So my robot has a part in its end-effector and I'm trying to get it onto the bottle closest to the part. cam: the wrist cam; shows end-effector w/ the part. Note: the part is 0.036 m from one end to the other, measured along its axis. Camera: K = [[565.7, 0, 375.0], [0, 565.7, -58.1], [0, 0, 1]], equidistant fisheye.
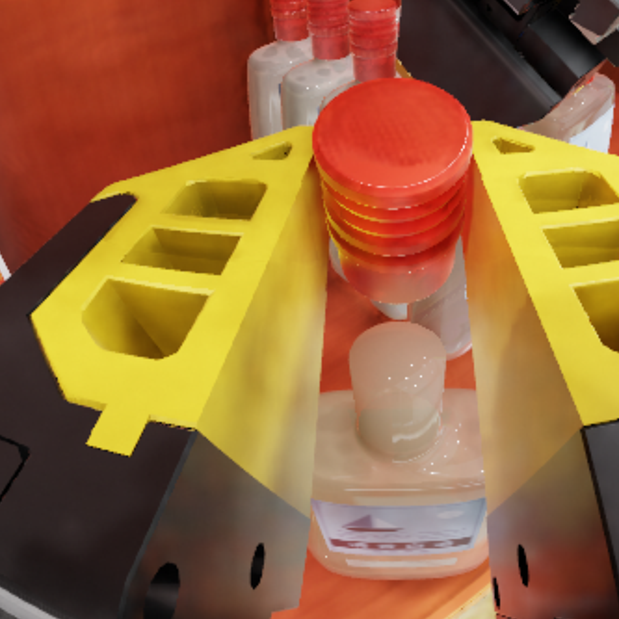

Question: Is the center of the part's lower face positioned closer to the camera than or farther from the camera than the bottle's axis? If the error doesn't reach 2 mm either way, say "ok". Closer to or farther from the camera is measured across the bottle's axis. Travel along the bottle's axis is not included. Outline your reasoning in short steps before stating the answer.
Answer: Lower end at (397, 256), bottle at (397, 356)
Gap along the axis ≈ 19.0 mm
Pushed straight on, it lands at (398, 317)
Its miss has a component of 39.2 px farther from the camera
Scale that way ≈ 3.82 px/mm
Offset = 39.2 / 3.82 = 10.3 mm
Answer: farther

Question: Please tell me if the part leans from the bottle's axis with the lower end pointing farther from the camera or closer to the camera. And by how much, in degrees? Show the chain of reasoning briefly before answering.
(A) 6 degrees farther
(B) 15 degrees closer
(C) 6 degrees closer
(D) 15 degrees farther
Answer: Lower end at (397, 256)
30 mm back along its center line: (393, 157)
If it were straight, that would be at (393, 123)
The difference has a component of 28.4 px closer to the camera
At about 3.65 px/mm, that's 28.4 / 3.65 = 7.8 mm
Its tail end leans asin(7.8 / 30) = 15° that way, so its lower end points farther from the camera
Answer: D
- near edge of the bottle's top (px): (398, 395)
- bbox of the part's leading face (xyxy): [340, 211, 453, 305]
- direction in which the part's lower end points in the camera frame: [0.05, 0.87, 0.48]
